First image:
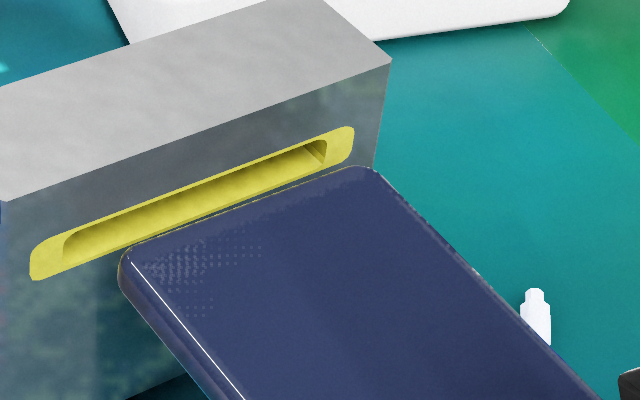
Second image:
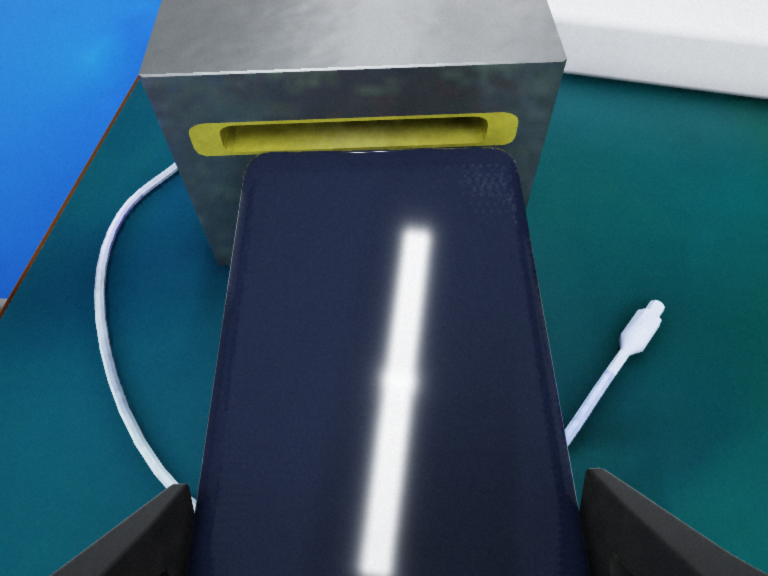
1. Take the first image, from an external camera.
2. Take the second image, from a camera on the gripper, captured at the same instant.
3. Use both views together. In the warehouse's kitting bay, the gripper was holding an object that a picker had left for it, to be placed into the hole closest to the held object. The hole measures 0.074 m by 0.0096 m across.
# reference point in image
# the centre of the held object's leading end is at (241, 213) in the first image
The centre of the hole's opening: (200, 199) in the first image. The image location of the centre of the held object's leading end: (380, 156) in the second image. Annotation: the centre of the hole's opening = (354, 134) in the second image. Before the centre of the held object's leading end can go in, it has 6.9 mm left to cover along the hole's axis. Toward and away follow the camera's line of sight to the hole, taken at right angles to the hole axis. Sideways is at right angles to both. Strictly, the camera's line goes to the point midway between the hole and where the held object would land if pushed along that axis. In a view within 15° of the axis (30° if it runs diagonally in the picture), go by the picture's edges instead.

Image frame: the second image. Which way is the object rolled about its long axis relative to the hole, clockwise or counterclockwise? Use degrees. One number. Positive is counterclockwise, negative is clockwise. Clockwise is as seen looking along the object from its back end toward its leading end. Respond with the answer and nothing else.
0
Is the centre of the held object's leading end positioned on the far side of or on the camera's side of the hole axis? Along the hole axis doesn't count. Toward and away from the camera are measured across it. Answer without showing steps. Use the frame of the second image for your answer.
far side
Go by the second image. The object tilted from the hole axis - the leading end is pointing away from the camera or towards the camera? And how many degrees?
towards, 3 deg
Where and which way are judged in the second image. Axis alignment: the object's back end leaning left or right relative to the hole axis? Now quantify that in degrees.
left, 1 deg
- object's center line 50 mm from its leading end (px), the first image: (367, 354)
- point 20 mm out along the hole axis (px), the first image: (250, 249)
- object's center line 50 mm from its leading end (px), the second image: (383, 316)
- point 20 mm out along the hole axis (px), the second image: (355, 187)
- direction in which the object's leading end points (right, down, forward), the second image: [-0.01, -0.85, 0.52]
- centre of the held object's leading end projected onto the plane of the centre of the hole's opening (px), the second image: (379, 139)
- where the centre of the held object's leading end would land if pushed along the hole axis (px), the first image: (224, 196)
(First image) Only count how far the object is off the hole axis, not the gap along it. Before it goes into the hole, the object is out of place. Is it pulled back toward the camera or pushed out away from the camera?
Pushed out
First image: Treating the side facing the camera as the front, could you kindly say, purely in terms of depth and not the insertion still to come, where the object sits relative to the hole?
Behind it
